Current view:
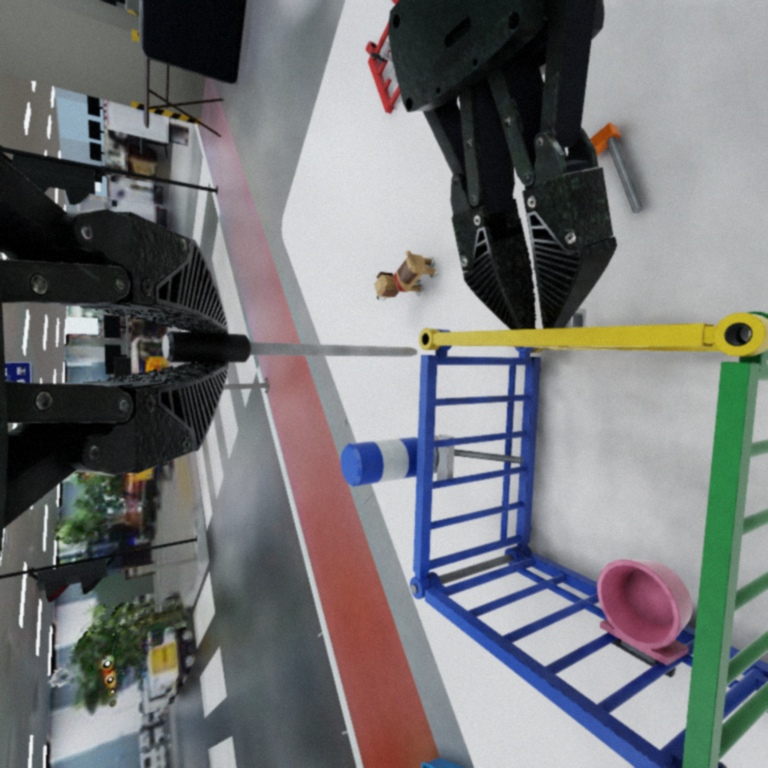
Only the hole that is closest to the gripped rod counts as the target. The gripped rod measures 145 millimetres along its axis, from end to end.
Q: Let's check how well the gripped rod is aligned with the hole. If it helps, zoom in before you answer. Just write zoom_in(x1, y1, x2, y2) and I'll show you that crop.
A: zoom_in(350, 300, 450, 400)
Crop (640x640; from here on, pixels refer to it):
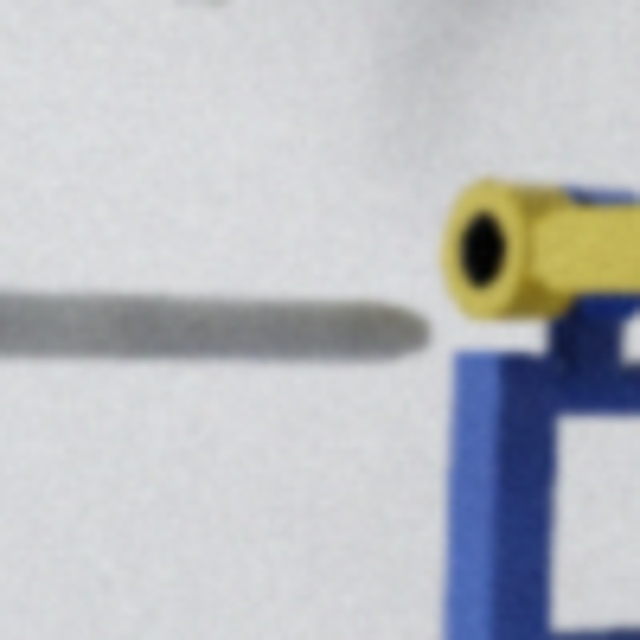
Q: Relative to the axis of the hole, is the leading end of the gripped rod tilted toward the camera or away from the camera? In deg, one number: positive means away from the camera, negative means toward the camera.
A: +9
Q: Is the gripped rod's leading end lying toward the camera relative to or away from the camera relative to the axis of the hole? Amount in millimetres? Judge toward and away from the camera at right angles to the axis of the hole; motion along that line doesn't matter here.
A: toward, 1.7 mm
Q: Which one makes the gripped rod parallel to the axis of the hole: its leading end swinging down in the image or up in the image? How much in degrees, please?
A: 0°
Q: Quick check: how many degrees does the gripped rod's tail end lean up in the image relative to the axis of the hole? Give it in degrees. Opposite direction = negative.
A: 0
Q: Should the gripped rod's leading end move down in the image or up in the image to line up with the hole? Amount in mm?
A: up, 8.4 mm
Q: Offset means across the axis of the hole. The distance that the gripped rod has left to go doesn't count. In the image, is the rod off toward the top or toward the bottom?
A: Bottom
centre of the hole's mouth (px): (481, 250)
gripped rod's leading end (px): (419, 333)
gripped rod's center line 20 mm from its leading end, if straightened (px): (247, 329)
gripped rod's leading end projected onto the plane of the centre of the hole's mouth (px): (488, 335)
